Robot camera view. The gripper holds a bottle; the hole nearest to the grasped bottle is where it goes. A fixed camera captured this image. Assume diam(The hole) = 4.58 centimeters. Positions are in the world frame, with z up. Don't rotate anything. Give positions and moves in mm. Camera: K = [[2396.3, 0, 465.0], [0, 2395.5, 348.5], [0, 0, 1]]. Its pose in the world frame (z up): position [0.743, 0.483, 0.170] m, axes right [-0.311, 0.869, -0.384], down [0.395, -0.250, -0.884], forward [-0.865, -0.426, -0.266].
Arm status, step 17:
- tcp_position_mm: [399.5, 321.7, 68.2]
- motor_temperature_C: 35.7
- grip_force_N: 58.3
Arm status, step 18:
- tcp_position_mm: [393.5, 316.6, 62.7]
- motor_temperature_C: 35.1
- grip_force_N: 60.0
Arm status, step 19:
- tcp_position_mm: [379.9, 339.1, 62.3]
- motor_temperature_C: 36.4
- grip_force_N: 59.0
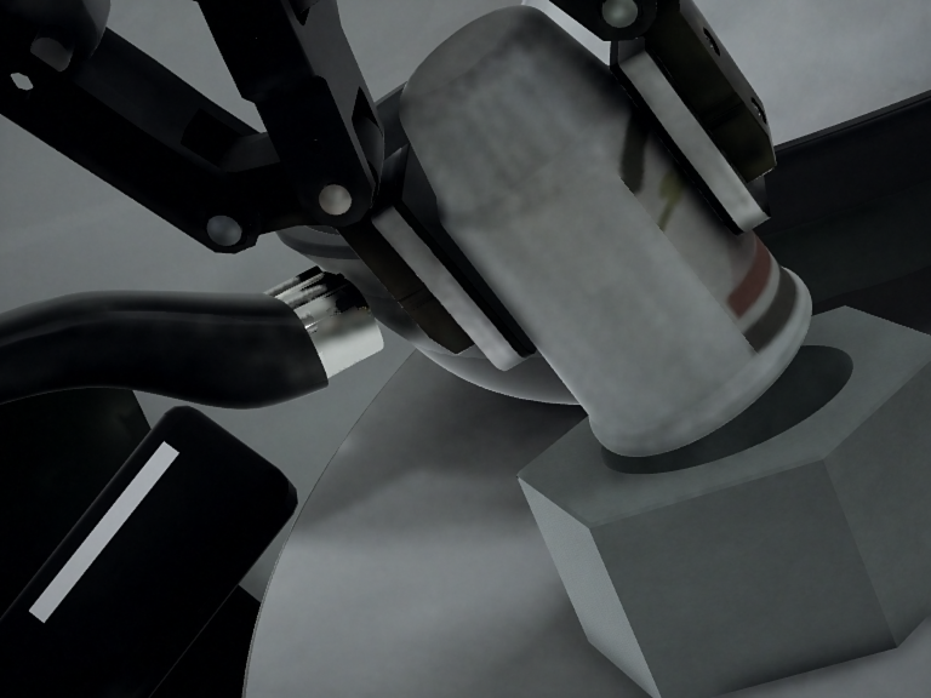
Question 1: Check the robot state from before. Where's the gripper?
[379.9, 339.1, 62.3]

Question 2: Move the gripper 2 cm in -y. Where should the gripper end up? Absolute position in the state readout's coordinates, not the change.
[379.9, 319.1, 62.3]

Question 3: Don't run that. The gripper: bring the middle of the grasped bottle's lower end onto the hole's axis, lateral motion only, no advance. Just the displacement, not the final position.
[1.6, 1.3, 0.0]
